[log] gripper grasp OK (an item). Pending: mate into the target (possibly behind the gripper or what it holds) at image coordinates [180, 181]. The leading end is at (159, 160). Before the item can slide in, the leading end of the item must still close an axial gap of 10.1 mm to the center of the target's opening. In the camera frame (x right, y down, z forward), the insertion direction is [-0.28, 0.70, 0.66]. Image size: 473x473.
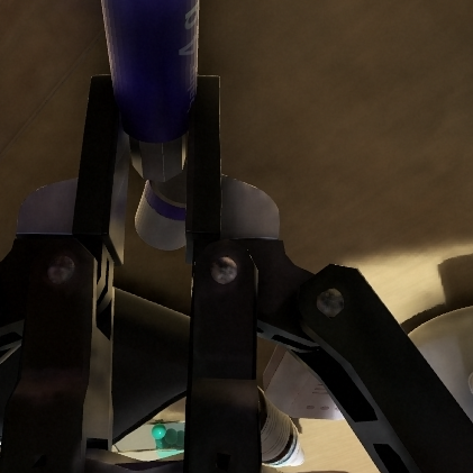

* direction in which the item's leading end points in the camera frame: [-0.03, 0.63, 0.77]
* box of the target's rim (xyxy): [153, 161, 207, 203]
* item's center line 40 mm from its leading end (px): (153, 38)
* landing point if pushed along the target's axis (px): (150, 186)
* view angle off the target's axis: 44°
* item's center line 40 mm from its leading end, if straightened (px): (204, 29)
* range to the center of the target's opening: 15.3 cm

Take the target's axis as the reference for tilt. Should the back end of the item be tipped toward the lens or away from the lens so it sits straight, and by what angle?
Away from the lens, 11°

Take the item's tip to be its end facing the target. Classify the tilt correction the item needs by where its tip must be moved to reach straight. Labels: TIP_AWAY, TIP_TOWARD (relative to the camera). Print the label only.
TIP_TOWARD

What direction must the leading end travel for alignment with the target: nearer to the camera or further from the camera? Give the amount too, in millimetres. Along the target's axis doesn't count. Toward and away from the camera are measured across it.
further, 5 mm

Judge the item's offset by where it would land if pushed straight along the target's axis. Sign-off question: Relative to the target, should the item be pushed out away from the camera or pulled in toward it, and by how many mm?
Out away from the camera, 5 mm

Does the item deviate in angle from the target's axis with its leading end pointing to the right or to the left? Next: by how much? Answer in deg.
right, 12°

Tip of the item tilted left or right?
Right
